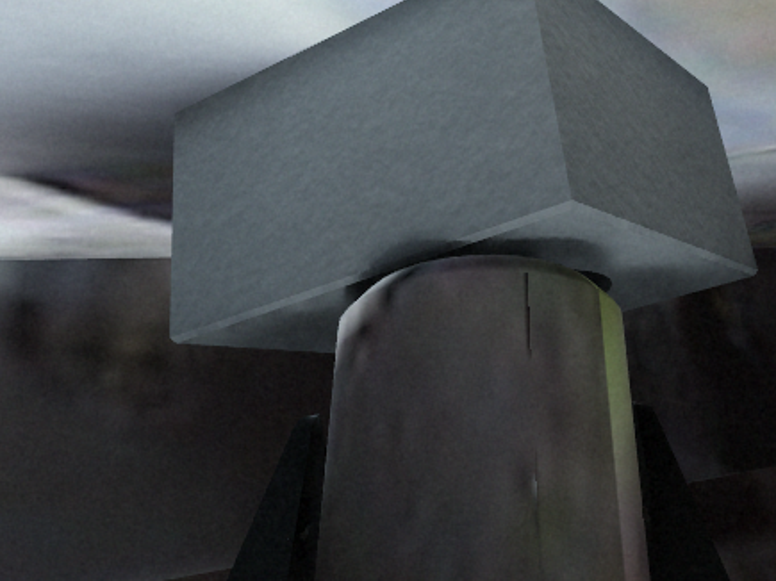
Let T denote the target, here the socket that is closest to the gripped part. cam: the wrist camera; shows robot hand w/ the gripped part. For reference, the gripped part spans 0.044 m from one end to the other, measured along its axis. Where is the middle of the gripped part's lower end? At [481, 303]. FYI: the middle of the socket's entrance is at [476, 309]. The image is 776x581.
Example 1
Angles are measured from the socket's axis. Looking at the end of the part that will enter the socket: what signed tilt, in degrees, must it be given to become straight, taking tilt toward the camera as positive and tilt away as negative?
10°
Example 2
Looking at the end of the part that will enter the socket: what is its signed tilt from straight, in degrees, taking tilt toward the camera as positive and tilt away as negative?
-10°
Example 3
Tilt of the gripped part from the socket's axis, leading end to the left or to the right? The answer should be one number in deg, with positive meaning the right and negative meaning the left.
7
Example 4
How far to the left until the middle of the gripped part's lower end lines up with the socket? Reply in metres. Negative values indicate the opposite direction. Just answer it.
0.0005
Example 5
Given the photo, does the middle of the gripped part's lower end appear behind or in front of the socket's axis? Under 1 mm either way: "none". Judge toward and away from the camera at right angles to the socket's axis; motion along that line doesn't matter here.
in front
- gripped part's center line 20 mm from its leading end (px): [480, 541]
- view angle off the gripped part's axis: 68 deg
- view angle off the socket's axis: 78 deg
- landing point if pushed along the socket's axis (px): [476, 272]
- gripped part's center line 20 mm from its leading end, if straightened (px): [512, 541]
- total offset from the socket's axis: 0.0165 m
